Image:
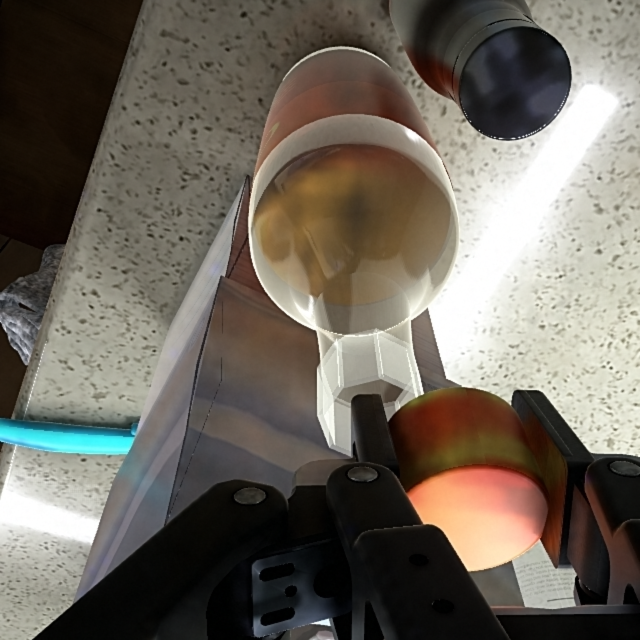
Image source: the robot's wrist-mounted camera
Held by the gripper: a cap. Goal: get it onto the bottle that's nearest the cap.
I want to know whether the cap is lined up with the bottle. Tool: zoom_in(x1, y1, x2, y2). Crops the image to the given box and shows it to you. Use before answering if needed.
zoom_in(190, 270, 560, 640)
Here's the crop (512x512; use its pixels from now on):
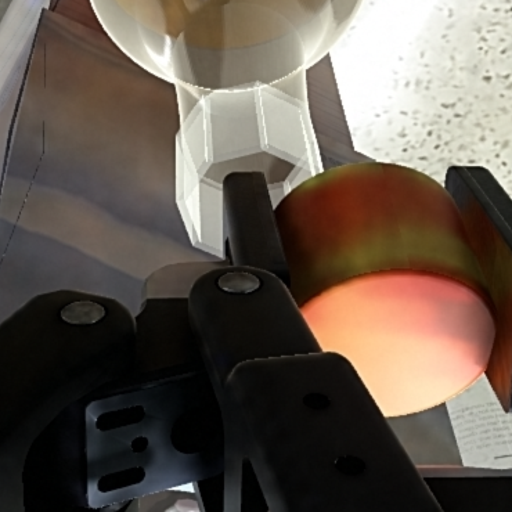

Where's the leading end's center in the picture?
(361, 234)

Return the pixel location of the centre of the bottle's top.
(254, 207)

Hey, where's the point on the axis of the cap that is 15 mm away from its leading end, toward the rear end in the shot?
(377, 307)

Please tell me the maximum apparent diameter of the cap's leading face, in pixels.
199

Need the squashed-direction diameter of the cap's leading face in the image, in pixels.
141

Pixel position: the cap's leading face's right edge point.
(460, 219)

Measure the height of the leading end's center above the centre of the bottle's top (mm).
9

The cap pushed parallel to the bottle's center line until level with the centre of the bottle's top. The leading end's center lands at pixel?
(352, 199)

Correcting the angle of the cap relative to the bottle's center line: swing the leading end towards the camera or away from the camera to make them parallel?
Away

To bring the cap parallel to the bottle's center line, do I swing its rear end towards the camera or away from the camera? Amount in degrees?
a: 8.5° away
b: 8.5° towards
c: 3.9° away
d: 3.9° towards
d

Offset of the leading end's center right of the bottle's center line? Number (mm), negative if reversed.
+16

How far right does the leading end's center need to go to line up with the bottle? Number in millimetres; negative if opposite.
-16
